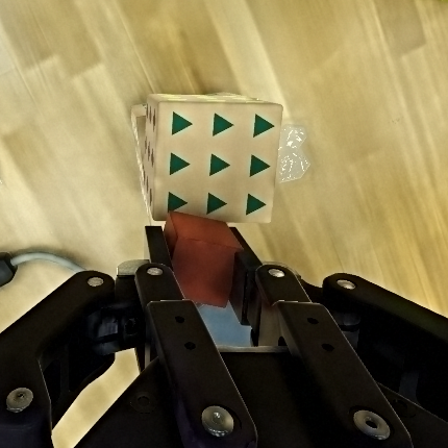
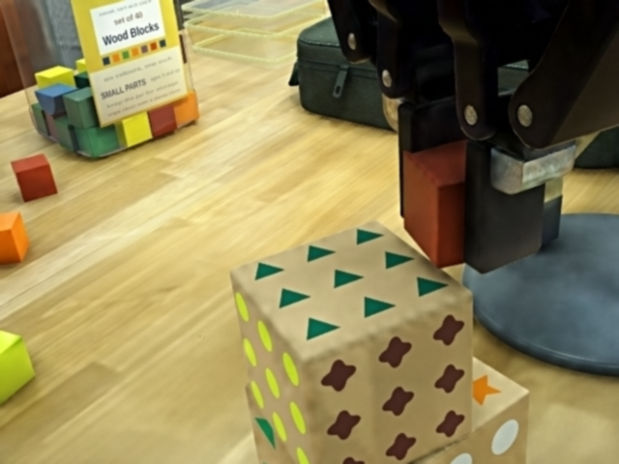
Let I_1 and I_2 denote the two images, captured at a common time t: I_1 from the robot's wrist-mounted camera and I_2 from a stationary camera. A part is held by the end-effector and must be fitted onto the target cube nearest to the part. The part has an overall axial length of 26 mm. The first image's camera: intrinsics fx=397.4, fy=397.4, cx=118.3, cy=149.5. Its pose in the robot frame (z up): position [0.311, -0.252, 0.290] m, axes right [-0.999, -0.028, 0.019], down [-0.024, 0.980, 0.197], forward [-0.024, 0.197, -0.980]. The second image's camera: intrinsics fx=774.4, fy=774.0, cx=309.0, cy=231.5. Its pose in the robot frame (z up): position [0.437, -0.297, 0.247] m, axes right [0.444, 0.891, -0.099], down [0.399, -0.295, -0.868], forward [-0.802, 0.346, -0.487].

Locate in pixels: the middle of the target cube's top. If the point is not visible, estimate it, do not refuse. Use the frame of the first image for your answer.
(217, 165)
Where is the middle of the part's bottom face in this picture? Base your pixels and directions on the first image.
(189, 241)
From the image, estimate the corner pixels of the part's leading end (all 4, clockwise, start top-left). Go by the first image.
(168, 209), (226, 221), (210, 273), (154, 261)
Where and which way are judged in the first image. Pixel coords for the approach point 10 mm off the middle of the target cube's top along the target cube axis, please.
(223, 170)
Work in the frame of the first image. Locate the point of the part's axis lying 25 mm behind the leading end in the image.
(201, 272)
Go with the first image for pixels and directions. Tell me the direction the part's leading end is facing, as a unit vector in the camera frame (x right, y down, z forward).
[0.00, -0.23, 0.97]
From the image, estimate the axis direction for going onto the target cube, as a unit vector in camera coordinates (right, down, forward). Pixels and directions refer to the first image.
[-0.02, -0.20, 0.98]
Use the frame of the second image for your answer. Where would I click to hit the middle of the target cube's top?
(344, 278)
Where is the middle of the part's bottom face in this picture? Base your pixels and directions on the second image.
(459, 240)
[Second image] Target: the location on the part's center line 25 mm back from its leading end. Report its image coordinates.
(461, 162)
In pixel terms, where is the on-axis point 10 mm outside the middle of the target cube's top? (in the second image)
(342, 248)
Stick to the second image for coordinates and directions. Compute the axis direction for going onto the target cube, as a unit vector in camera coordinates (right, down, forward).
[0.10, 0.87, 0.49]
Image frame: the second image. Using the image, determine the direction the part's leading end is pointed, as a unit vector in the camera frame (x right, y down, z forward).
[0.07, 0.87, 0.49]
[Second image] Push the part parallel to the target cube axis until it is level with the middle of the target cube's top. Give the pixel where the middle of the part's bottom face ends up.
(459, 260)
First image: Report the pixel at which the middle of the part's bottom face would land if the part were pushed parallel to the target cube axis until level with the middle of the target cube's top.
(186, 235)
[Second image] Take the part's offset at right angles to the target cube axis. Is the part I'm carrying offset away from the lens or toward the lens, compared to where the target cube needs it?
It's offset away from the lens.
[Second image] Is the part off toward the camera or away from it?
away
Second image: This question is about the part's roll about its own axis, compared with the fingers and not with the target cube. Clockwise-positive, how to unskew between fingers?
-12°
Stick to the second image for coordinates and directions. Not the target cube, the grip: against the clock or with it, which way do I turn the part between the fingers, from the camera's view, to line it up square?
against
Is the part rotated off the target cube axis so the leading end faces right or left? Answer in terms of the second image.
Left
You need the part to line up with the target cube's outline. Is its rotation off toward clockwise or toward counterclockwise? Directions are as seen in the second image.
It's off toward clockwise.
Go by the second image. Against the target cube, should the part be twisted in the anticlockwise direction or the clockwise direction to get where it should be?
anticlockwise
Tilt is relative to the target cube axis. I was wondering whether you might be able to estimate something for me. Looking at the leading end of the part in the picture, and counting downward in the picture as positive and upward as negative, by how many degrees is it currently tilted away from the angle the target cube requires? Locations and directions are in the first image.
-2°
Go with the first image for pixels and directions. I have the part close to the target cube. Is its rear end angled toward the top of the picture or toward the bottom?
Bottom
